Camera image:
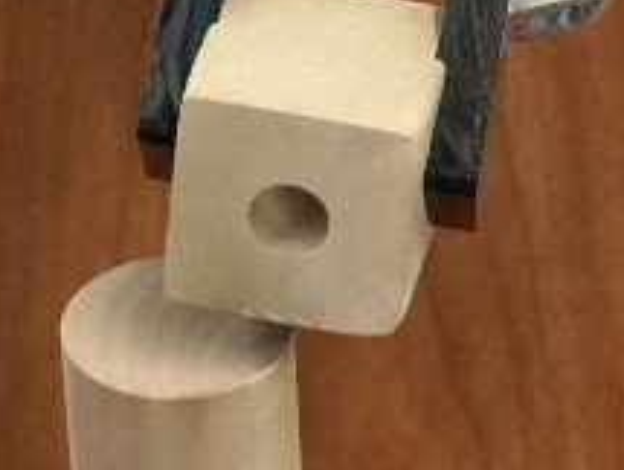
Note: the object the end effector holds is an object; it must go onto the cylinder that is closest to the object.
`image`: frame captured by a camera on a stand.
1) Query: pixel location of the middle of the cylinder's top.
(176, 324)

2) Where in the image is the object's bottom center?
(301, 258)

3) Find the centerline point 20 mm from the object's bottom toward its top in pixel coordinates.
(315, 123)

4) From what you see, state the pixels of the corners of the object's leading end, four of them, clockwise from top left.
(211, 171), (440, 214), (395, 348), (159, 303)

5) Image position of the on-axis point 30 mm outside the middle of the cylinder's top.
(166, 127)

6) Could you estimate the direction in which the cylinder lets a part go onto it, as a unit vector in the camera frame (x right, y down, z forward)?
[0.06, 0.79, 0.60]

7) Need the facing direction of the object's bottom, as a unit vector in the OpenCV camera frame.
[-0.05, 0.81, 0.59]

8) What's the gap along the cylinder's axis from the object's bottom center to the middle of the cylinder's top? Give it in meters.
0.0077 m

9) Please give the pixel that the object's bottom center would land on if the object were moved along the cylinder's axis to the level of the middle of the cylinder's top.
(303, 308)

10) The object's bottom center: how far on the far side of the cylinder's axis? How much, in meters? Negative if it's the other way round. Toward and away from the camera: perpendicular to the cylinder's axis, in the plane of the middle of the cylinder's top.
0.0023

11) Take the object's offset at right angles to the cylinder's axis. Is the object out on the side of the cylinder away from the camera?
Yes

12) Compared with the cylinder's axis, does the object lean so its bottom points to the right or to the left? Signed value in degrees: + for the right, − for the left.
-6

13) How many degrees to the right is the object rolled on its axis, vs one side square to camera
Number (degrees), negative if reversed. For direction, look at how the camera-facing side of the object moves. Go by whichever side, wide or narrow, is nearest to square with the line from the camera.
-8

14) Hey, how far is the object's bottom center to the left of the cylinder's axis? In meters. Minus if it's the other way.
-0.0156

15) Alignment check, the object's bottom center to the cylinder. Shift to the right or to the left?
left

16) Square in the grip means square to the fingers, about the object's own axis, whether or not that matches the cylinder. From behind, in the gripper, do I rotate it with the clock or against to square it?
against

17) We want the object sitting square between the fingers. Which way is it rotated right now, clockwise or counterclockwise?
Right now it's rotated clockwise, by 3°.

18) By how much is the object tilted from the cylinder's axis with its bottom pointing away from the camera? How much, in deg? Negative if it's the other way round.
-1
